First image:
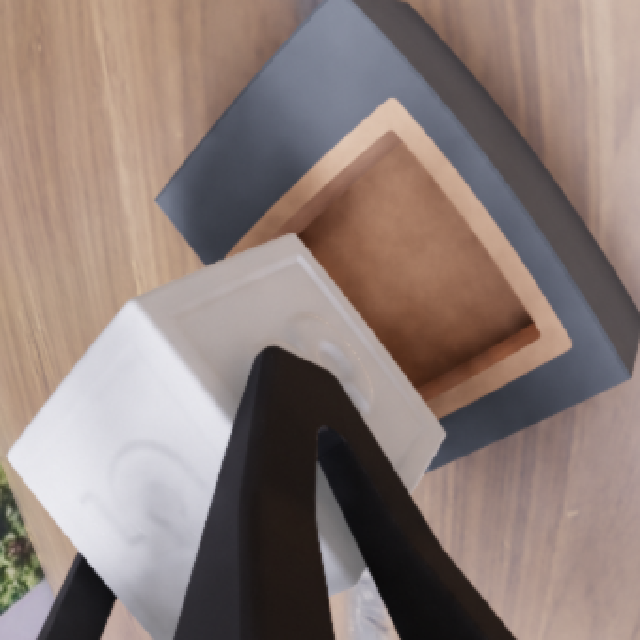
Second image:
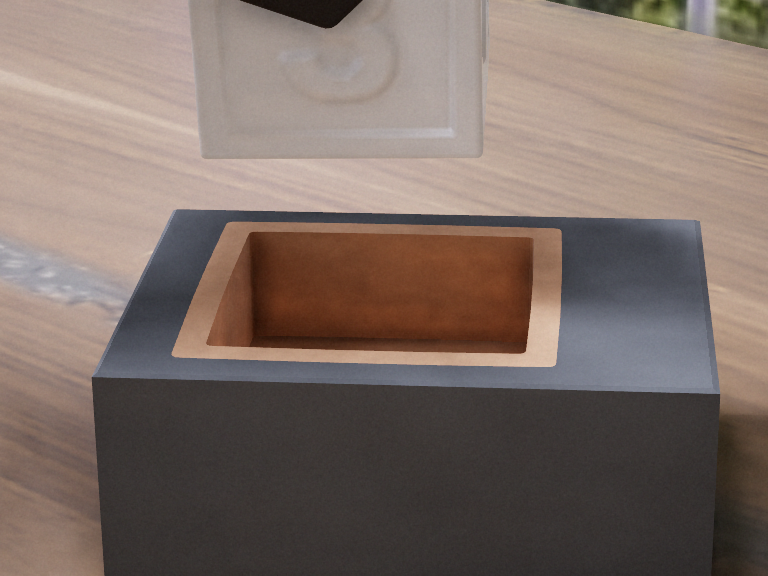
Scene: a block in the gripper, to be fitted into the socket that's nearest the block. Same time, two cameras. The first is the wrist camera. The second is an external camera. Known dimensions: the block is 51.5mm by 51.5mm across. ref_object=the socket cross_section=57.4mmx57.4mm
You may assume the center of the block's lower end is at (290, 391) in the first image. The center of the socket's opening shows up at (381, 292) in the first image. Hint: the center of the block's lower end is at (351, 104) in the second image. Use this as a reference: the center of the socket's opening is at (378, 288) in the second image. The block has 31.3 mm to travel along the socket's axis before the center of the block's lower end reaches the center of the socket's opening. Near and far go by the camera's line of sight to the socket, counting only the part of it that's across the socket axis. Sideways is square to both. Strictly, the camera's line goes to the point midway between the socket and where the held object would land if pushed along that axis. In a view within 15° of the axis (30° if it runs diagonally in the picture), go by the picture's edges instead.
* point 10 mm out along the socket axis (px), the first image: (363, 305)
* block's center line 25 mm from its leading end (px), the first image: (232, 441)
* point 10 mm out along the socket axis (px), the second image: (378, 238)
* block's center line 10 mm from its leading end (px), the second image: (349, 55)
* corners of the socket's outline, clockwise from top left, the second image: (248, 230), (535, 236), (527, 354), (202, 346)
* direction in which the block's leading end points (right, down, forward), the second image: [0.03, 0.88, 0.48]
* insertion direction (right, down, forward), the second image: [0.01, 0.92, 0.38]
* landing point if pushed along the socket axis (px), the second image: (354, 258)
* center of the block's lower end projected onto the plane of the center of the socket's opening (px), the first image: (355, 341)

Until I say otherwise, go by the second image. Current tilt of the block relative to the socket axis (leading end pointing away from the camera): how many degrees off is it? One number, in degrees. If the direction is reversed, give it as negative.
6

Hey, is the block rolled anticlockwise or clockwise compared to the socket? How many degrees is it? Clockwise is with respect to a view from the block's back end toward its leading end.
anticlockwise, 1°

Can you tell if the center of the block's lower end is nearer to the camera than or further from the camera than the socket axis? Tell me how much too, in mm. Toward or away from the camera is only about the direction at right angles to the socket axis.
further, 15.5 mm

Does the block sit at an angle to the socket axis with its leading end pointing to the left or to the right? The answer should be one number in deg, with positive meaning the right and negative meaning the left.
1

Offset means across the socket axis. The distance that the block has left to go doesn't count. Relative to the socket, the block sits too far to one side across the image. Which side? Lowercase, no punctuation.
left

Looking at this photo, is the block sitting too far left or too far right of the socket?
It's sitting too far left.

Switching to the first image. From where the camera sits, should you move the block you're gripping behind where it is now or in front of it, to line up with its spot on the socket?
In front

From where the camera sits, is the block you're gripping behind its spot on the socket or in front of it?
Behind
